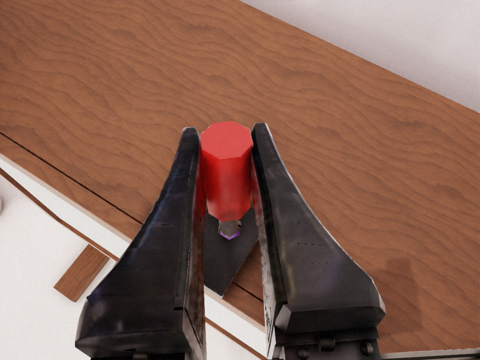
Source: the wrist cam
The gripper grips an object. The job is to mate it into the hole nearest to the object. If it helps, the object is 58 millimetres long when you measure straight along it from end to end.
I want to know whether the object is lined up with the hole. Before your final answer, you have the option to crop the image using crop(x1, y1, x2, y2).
crop(180, 170, 280, 270)
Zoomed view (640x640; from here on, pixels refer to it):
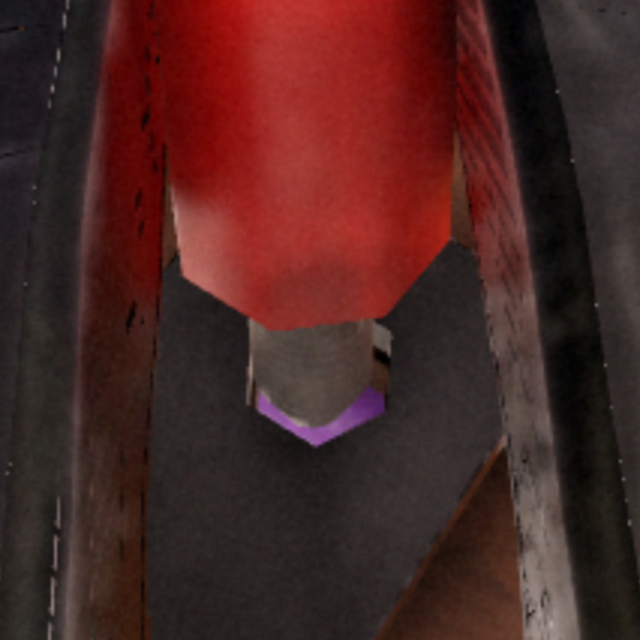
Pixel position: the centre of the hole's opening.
(319, 367)
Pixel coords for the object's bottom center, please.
(313, 402)
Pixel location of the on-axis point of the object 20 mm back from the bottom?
(309, 234)
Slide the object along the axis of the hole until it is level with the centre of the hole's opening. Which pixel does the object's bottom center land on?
(313, 411)
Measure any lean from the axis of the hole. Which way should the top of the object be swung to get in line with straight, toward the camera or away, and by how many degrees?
Toward the camera, 13°
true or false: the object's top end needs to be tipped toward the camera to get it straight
true
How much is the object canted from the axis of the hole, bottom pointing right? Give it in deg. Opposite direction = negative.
0
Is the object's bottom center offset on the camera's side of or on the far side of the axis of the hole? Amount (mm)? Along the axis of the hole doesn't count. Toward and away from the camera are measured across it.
3 mm to the camera's side
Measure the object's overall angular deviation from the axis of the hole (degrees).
13
